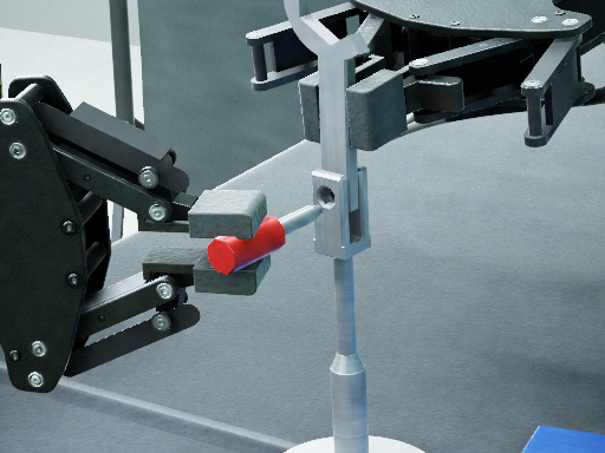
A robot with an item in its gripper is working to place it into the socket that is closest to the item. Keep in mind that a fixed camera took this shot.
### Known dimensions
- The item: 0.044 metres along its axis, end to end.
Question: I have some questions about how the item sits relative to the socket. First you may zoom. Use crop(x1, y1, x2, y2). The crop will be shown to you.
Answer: crop(260, 140, 400, 280)
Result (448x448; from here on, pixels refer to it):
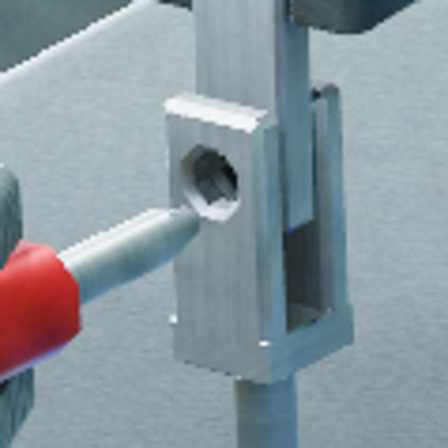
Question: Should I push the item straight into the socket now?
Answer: Not yet. Swing the item's back end 2 deg away from the camera, pivoting on its leading end. Move the item 2 mm up in the image and 4 mm away from the camera. Then push it straight in.
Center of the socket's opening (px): [211, 182]
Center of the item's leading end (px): [191, 221]
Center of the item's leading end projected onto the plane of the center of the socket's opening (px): [252, 193]
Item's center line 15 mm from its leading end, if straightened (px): [81, 271]
